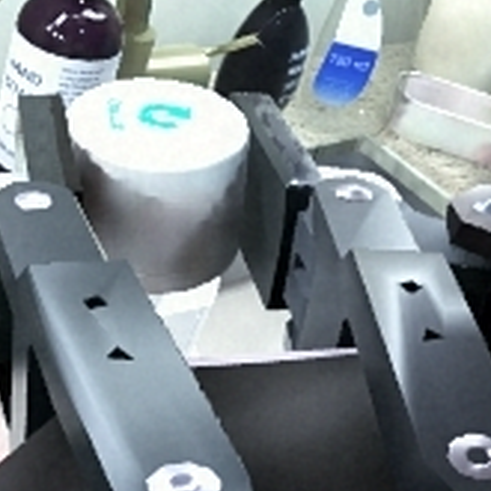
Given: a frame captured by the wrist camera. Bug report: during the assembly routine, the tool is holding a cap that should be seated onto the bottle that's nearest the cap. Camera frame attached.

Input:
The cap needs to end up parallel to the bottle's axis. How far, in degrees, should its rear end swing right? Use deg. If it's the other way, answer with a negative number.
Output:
9

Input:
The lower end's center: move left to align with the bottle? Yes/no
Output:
No

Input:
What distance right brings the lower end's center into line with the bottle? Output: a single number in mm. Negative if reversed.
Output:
2.2

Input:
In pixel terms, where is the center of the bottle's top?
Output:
x=149, y=261

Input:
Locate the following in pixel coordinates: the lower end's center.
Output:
x=145, y=236

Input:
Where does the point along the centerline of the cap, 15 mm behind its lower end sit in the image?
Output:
x=154, y=163

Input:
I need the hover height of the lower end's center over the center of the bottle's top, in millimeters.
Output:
3.5

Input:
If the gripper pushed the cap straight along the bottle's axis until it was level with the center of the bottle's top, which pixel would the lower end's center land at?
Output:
x=139, y=251
